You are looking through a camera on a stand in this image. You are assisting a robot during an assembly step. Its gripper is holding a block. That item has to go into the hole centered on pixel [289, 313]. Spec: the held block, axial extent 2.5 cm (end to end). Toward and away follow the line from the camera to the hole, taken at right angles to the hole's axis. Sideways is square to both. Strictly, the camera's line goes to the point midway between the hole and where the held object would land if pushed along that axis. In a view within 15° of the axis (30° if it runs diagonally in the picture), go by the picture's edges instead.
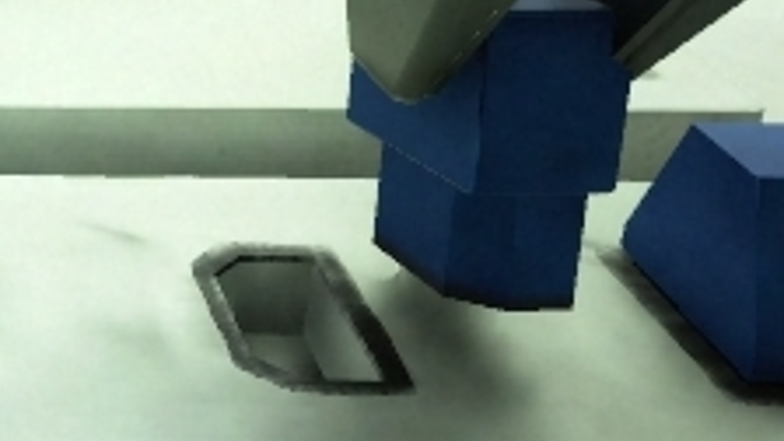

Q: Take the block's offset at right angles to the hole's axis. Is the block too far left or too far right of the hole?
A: right
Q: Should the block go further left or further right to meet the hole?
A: left
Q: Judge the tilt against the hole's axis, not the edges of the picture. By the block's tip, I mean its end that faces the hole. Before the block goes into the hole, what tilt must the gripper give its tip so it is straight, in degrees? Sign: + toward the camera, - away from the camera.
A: -9°
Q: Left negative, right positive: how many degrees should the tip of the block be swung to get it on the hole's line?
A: -3°
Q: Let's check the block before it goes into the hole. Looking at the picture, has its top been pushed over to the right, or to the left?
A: Left
